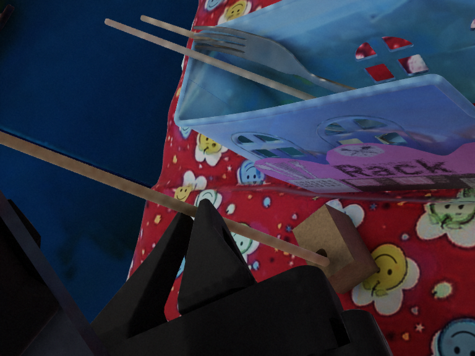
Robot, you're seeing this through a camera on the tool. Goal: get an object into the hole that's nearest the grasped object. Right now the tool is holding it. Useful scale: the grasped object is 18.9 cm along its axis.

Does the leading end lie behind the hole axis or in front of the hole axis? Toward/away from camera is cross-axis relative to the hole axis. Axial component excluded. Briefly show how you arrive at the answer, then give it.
Leading end at (326, 262), hole at (320, 256)
Gap along the axis ≈ 2.1 mm
Pushed straight in, it lands at (328, 263)
Its miss has a component of 9.7 px toward the viewer
Scale that way ≈ 1.45 px/mm
Offset = 9.7 / 1.45 = 6.7 mm
So: in front
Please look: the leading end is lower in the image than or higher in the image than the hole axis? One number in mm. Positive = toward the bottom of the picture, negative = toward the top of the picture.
2.2
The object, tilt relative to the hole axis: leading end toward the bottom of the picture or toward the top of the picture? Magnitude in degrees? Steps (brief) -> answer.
Leading end at (326, 262)
50 mm back along its center line: (270, 240)
If it were straight, that would be at (269, 241)
The difference has a component of 1.0 px toward the top of the picture
At about 2.03 px/mm, that's 1.0 / 2.03 = 0.5 mm
Its tail end leans asin(0.5 / 50) = 1° that way, so its leading end points toward the bottom of the picture
So: down, 1°
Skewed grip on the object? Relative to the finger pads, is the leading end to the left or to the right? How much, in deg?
right, 20°
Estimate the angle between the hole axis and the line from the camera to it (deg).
36°
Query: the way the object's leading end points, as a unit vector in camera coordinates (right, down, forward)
[0.68, 0.34, 0.65]
